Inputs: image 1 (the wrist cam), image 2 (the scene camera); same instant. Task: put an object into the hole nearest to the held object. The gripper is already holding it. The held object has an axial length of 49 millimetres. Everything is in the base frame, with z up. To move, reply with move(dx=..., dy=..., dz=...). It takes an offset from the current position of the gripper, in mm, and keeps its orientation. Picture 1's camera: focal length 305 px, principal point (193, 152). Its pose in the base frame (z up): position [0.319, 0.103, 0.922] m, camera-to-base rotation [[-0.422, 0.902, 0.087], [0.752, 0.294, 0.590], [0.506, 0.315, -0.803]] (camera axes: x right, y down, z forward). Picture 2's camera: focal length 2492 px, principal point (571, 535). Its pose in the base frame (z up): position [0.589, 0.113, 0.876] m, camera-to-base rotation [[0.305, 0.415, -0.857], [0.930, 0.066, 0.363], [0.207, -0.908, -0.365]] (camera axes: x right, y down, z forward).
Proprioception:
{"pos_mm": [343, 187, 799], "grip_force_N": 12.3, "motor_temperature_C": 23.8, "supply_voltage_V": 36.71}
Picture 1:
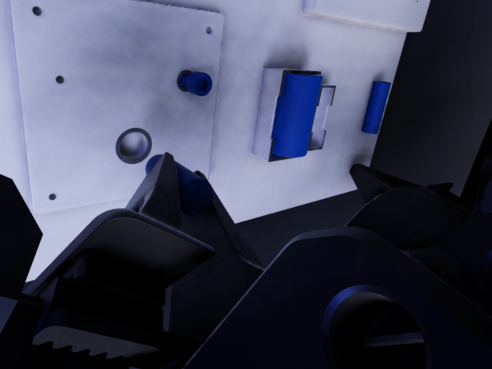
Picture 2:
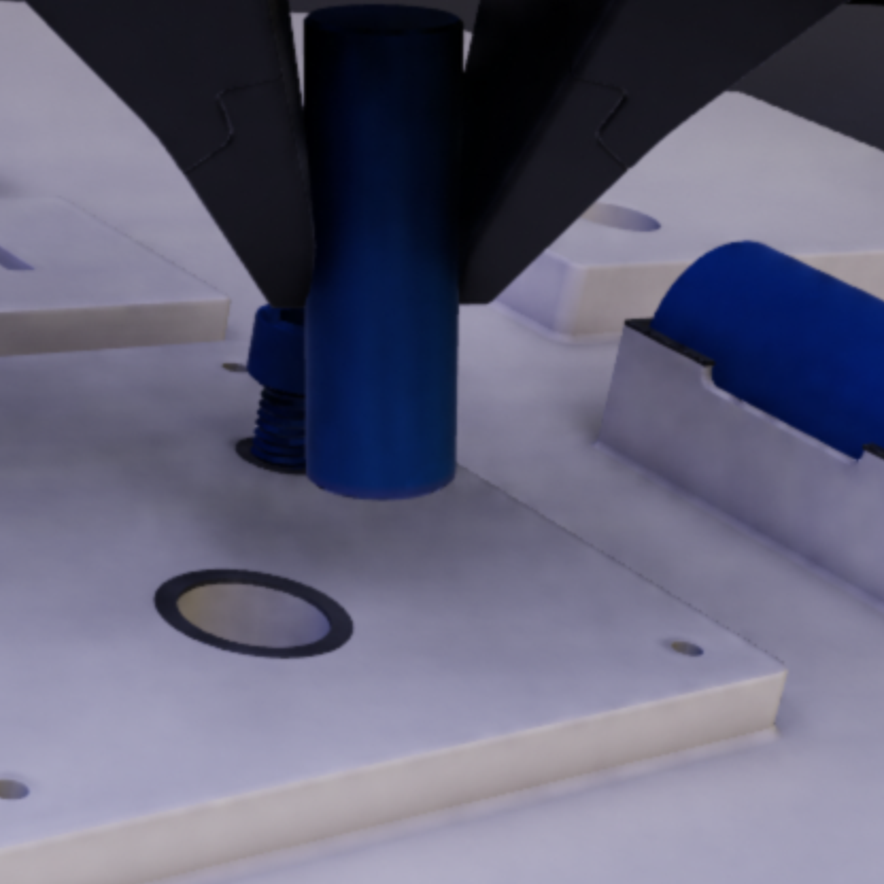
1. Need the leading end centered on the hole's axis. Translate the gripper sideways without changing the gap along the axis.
move(dx=-4, dy=-10, dz=0)
